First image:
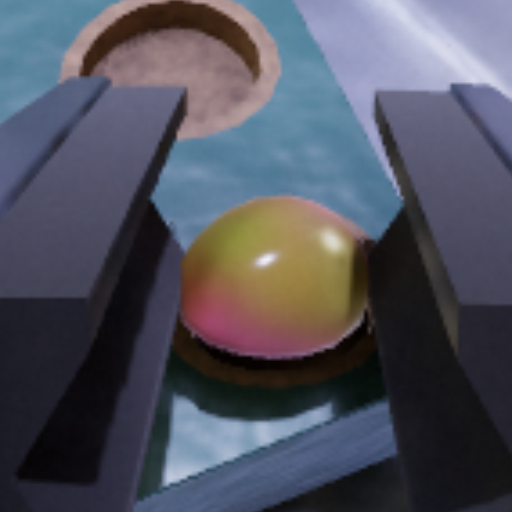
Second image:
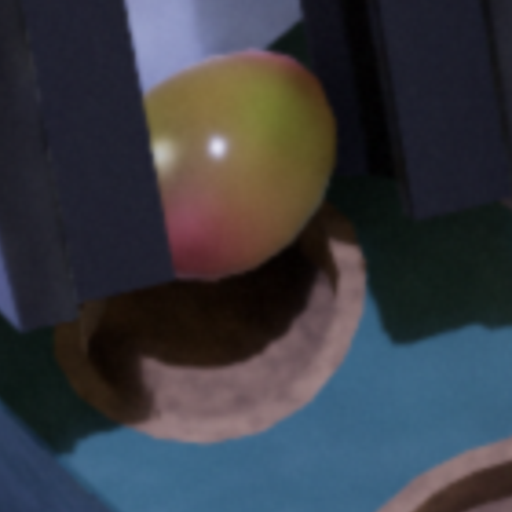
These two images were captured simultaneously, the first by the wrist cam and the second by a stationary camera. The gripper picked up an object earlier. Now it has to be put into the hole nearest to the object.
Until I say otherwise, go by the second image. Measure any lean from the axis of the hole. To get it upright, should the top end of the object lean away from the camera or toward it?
away

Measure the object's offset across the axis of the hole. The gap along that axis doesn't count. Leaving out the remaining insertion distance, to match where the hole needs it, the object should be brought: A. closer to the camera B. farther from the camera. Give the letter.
A

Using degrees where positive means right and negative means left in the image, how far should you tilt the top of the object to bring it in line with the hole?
7.6°

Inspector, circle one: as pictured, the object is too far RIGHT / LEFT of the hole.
Right
